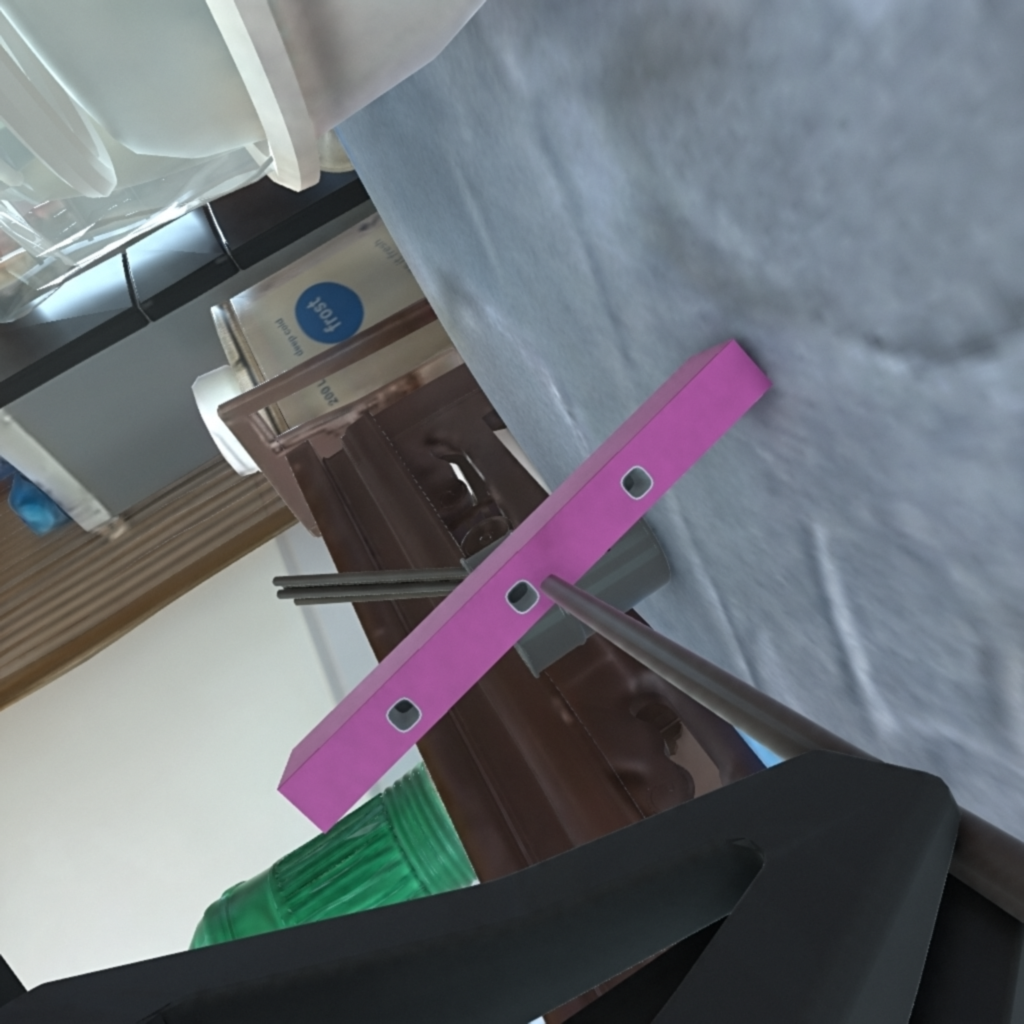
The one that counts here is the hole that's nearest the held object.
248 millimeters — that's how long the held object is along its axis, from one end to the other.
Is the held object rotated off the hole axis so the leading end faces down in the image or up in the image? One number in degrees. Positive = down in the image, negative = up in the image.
0
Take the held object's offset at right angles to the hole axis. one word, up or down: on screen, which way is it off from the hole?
up
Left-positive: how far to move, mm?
6.2 mm
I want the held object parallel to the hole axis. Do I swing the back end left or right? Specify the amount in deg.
1° left
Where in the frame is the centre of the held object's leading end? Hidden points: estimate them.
(551, 586)
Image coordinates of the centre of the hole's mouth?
(522, 596)
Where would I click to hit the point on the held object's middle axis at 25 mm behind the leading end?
(574, 600)
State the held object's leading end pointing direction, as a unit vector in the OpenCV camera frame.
[-0.17, -0.04, 0.98]
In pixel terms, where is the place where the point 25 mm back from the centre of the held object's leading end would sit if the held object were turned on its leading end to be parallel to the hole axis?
(572, 599)
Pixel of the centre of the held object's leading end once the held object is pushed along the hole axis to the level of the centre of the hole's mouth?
(544, 581)
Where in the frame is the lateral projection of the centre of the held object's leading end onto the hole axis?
(528, 601)
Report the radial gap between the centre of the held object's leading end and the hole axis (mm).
7.4
